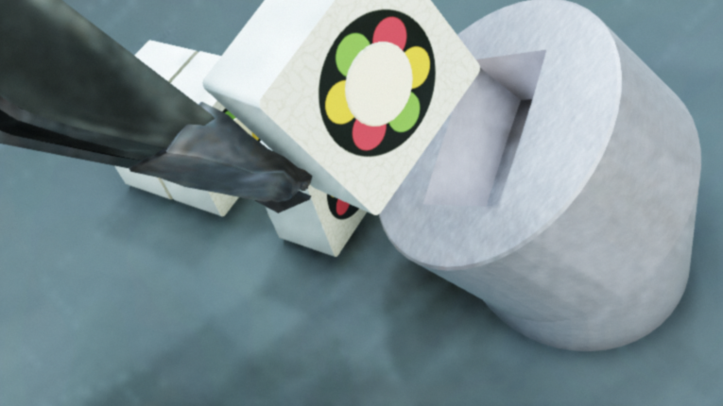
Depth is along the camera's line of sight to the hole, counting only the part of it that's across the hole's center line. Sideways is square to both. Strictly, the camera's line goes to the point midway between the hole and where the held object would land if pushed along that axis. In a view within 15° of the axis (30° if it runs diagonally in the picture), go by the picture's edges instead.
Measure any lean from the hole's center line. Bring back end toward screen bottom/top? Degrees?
Toward screen bottom, 11°

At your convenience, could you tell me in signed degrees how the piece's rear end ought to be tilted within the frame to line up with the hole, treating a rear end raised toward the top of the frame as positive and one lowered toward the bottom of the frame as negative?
-11°

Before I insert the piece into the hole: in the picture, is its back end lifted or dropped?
Lifted

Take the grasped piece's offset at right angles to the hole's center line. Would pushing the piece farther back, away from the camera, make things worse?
No

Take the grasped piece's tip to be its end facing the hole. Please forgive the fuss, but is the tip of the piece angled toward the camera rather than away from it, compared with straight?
No

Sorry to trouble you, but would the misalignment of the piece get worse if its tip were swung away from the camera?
Yes

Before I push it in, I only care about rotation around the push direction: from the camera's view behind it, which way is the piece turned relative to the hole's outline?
Clockwise

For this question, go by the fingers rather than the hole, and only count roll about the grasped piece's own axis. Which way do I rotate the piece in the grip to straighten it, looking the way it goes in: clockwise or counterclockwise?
counterclockwise

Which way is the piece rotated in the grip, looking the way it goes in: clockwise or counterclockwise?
clockwise

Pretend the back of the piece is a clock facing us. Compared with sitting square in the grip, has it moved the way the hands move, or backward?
It has moved the way the hands move, 11°.

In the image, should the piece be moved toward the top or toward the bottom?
Top

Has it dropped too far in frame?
Yes
